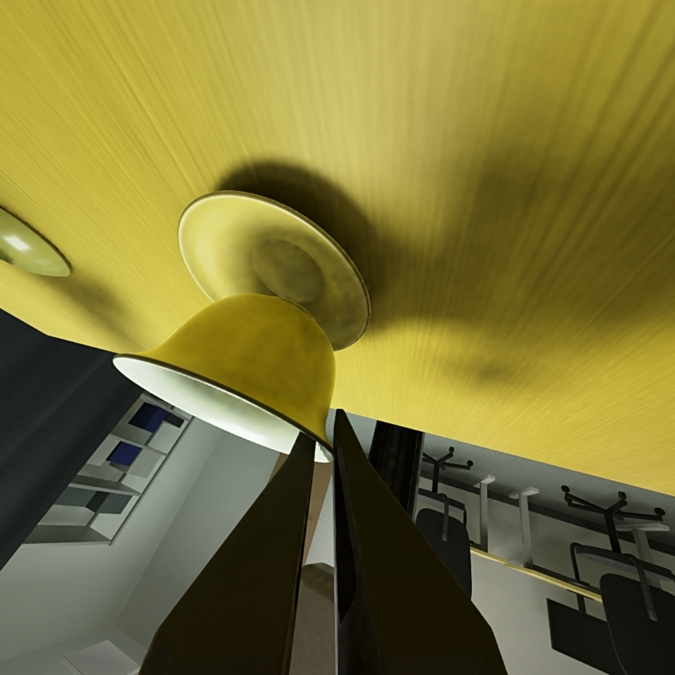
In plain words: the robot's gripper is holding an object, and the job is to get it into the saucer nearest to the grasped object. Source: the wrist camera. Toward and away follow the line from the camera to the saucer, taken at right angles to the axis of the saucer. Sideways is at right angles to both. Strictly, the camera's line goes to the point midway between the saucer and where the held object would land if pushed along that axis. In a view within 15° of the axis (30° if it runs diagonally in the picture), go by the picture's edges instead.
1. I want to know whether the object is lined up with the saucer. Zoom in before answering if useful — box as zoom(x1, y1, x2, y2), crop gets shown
zoom(110, 160, 460, 510)
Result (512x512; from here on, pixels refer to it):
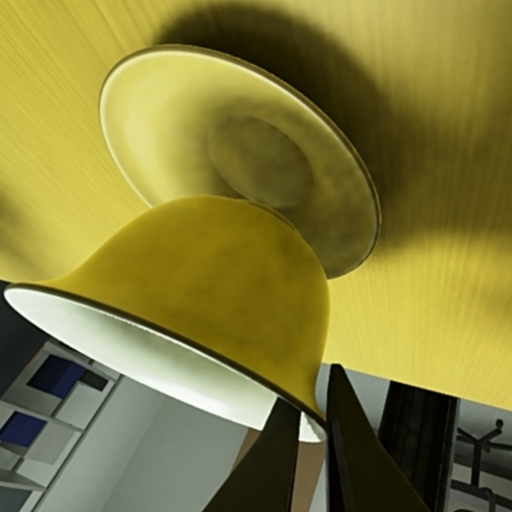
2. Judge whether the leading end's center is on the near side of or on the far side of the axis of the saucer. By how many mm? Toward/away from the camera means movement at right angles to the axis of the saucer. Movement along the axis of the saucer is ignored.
Far side, 10 mm
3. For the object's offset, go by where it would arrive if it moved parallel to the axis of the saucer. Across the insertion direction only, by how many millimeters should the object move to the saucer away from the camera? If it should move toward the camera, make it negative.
-10 mm
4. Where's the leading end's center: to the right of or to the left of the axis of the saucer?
Right
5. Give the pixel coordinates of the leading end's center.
(261, 232)
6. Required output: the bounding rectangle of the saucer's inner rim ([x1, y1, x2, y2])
[104, 57, 371, 279]
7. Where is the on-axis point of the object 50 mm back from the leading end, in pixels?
(189, 361)
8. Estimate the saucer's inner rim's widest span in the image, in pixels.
302 px
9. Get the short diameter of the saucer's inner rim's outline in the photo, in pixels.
171 px
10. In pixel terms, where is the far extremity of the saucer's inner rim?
(211, 252)
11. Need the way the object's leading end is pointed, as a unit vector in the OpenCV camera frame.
[0.31, -0.79, 0.53]
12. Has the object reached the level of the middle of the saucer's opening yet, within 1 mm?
Yes
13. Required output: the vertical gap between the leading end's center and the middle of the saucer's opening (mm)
1 mm
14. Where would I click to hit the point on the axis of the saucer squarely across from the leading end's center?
(238, 200)
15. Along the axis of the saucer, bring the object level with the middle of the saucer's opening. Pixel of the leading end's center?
(261, 230)
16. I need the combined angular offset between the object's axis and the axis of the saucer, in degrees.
1 deg
